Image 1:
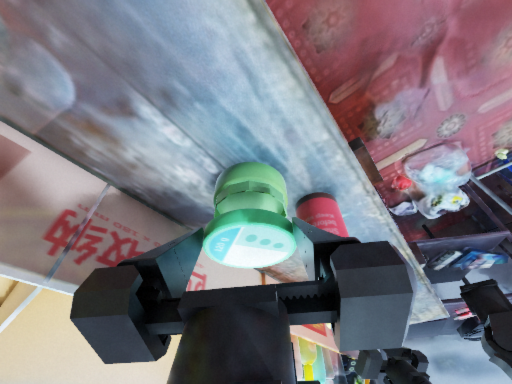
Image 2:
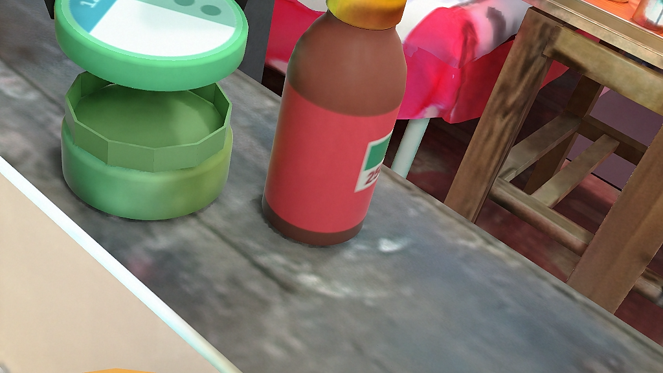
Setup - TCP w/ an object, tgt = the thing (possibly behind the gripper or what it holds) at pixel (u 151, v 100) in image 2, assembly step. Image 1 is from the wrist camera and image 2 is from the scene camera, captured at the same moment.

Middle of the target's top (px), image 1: (250, 216)
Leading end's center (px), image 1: (249, 234)
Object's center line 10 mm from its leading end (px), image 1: (249, 243)
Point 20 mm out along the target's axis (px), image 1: (250, 231)
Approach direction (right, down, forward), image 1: [-0.01, -0.71, 0.71]
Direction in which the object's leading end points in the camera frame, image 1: [-0.02, -0.74, 0.67]
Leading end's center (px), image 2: (153, 39)
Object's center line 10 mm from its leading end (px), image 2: (154, 21)
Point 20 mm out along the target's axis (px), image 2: (153, 65)
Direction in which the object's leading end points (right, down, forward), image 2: [-0.23, 0.72, 0.65]
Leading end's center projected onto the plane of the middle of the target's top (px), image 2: (150, 91)
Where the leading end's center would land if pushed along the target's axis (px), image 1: (250, 211)
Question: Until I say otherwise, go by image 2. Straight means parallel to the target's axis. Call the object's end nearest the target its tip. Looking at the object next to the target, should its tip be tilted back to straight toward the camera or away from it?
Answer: Its tip should be tilted back toward the camera.
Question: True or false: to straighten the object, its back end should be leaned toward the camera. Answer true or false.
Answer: false
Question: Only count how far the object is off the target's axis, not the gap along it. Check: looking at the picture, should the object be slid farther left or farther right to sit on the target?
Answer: Farther right
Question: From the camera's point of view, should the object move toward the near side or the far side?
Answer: Toward the near side.
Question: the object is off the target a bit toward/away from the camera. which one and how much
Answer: away, 8 mm
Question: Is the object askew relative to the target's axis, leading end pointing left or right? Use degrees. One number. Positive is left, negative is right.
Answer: 1
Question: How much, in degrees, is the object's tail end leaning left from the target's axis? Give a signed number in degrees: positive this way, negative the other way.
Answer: -1
